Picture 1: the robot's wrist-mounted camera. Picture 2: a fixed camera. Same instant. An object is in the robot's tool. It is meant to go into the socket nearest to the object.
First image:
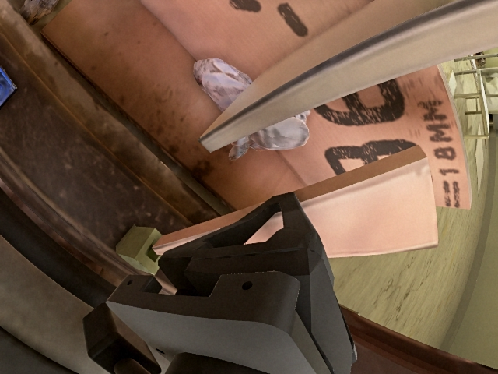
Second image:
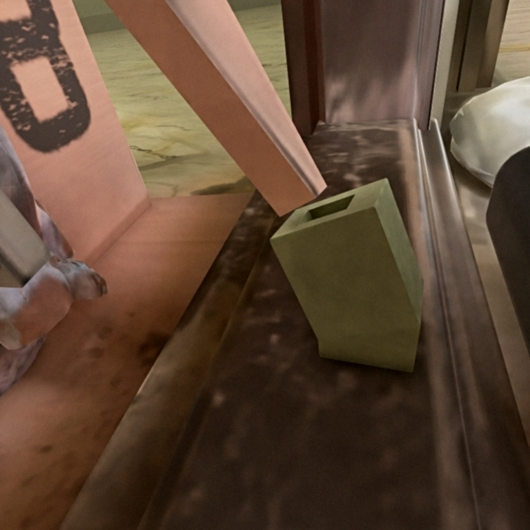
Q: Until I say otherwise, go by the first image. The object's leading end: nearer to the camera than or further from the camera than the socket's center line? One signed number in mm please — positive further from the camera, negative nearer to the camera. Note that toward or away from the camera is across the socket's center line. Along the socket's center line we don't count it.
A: 1.0
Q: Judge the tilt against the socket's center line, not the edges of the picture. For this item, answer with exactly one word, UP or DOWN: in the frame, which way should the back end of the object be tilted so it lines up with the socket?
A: DOWN
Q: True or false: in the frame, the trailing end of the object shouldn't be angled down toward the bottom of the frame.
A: False
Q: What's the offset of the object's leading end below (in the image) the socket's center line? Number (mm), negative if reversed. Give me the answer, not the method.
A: -5.9
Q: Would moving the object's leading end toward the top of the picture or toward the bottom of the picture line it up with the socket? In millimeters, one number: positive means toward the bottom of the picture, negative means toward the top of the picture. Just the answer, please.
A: 5.9
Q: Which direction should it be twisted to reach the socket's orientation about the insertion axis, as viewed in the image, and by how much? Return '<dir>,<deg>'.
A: counterclockwise,14
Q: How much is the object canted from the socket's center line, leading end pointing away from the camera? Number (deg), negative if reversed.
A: -4
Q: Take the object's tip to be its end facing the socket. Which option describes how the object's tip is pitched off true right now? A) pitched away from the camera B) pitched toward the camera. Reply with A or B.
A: B
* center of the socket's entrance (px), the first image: (154, 250)
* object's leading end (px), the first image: (159, 245)
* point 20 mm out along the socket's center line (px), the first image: (166, 252)
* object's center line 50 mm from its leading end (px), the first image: (198, 240)
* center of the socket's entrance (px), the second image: (326, 209)
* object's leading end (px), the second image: (302, 202)
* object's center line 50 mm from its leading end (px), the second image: (212, 66)
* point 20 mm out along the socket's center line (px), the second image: (302, 153)
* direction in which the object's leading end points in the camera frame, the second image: [0.57, 0.79, 0.22]
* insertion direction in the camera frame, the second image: [0.43, 0.85, 0.31]
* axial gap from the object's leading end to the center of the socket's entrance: 5.5 mm
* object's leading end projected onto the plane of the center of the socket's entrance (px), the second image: (309, 216)
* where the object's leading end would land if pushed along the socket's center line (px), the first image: (156, 244)
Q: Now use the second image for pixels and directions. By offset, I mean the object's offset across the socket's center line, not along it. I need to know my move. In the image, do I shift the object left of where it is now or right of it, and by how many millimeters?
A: Right of it, 6.0 mm
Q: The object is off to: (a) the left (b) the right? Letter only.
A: a
